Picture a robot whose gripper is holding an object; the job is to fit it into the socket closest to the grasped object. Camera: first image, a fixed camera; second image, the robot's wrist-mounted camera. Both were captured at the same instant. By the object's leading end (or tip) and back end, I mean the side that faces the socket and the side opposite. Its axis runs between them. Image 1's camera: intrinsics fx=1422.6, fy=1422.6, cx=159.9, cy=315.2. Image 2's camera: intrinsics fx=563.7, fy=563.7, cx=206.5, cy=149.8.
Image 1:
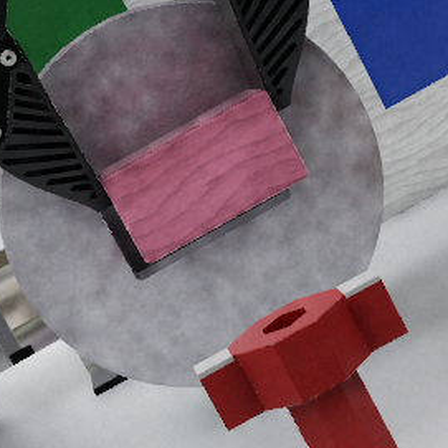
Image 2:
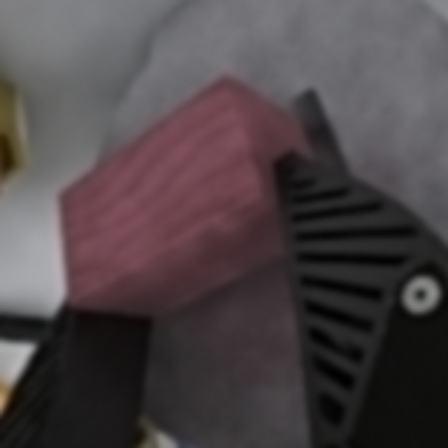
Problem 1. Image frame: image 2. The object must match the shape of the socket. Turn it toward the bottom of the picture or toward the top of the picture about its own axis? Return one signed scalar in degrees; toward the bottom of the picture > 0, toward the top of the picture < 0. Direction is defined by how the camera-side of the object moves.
0

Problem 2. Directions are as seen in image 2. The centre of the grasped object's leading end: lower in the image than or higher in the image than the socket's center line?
lower

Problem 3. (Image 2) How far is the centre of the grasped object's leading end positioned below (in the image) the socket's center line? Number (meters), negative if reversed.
0.0099
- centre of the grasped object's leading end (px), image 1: (195, 171)
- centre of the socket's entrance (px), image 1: (192, 198)
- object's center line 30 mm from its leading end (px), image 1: (204, 176)
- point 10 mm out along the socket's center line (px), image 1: (195, 200)
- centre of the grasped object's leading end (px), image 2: (225, 221)
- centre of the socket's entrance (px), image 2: (239, 190)
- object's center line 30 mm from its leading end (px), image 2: (152, 197)
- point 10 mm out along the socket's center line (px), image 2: (218, 181)
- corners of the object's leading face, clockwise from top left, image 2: (139, 217), (299, 117), (342, 227), (156, 319)
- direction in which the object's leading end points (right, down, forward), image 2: [0.63, 0.29, 0.72]
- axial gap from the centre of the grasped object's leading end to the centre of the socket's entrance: 0.0033 m
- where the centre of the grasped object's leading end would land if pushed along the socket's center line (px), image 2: (232, 224)
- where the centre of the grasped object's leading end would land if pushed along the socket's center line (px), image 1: (194, 170)

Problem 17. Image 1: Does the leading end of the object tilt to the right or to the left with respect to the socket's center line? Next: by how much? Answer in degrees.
0 deg

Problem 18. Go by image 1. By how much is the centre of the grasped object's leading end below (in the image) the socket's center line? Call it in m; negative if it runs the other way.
-0.0102

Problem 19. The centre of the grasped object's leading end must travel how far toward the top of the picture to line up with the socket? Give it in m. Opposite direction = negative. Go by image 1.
-0.0102
